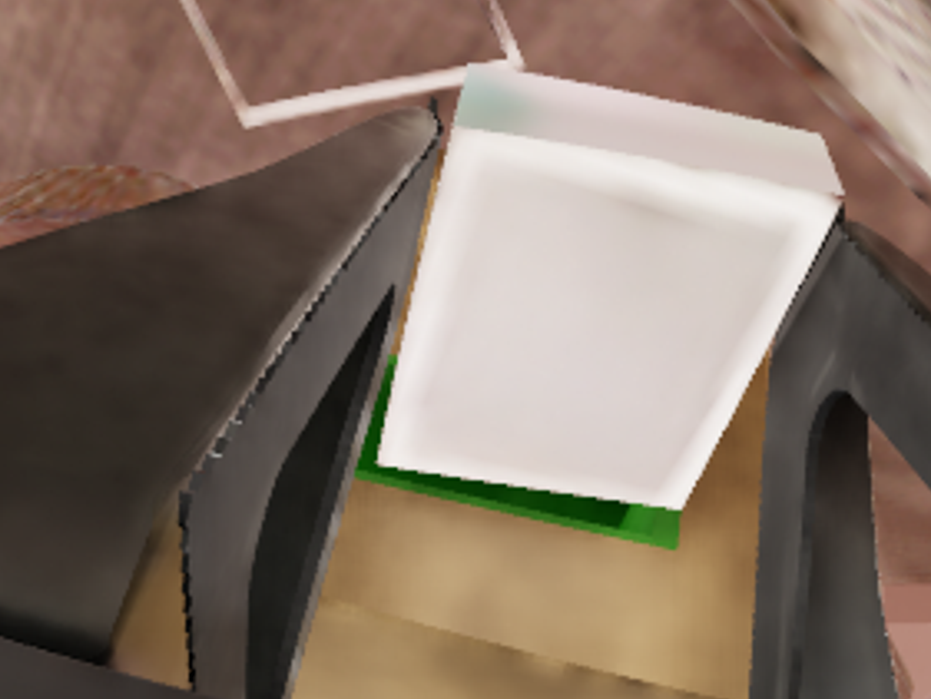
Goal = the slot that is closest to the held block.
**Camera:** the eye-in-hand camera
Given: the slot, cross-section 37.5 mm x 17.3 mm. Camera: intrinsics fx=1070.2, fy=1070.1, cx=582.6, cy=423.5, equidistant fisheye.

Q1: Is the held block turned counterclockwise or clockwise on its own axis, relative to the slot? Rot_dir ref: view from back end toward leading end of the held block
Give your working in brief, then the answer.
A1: Across its leading end, its midline runs from [385, 419] to [676, 478]
Matched to the slot, that would run from [388, 407] to [676, 490]
So it's rolled about 6° counterclockwise
So: counterclockwise
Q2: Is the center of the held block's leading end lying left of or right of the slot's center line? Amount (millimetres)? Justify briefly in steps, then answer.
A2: Leading end at [534, 449], slot at [503, 451]
Gap along the axis ≈ 2.0 mm
Pushed straight in, it lands at [530, 460]
Its miss has a component of 28.0 px right
Scale that way ≈ 8.6 px/mm
Offset = 28.0 / 8.6 = 3.3 mm
So: 3.3 mm right
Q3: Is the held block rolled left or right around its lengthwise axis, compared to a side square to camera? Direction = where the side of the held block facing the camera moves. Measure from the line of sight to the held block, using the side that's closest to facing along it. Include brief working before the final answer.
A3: Across its leading end, its midline runs from [385, 419] to [676, 478]
Square to the camera, that would run from [392, 398] to [675, 500]
So it's rolled about 12° right
So: right
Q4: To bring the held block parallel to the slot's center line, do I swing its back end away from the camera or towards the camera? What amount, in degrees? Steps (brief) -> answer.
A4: Leading end at [534, 449]
30 mm back along its center line: [608, 242]
If it were straight, that would be at [604, 252]
The difference has a component of 12.0 px away from the camera
At about 6.25 px/mm, that's 12.0 / 6.25 = 1.9 mm
Its back end leans asin(1.9 / 30) = 4° that way, so its leading end points towards the camera
So: 4° towards
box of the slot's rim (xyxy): [331, 361, 663, 530]
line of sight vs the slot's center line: 41°
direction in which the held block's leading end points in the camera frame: [-0.27, 0.68, 0.68]
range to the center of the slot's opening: 12.5 cm
